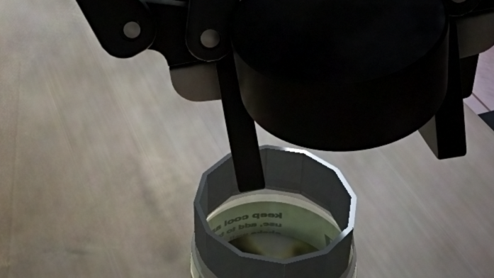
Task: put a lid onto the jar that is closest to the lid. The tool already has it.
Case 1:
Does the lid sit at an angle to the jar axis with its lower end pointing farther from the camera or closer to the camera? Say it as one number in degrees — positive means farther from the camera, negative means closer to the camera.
+4.1
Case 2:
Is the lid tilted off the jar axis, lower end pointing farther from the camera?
Yes
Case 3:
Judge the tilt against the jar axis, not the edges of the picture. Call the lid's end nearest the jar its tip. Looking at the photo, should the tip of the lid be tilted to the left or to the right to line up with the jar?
To the left.
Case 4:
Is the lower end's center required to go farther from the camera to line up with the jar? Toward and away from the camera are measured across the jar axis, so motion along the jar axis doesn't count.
No
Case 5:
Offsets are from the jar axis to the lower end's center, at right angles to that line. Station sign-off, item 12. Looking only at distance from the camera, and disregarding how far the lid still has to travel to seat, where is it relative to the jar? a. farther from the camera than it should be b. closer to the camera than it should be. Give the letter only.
a
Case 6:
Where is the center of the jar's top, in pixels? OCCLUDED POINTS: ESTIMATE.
(275, 199)
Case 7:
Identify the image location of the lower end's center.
(340, 80)
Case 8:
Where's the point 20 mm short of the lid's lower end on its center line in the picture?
(336, 15)
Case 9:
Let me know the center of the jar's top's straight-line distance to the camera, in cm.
22.8 cm
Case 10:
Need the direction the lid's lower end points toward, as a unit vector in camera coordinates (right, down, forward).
[0.20, 0.75, 0.63]
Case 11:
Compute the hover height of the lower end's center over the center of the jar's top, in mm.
36 mm
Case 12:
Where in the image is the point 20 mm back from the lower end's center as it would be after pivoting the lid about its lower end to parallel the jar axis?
(348, 11)
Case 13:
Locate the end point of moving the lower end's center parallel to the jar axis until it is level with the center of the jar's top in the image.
(329, 187)
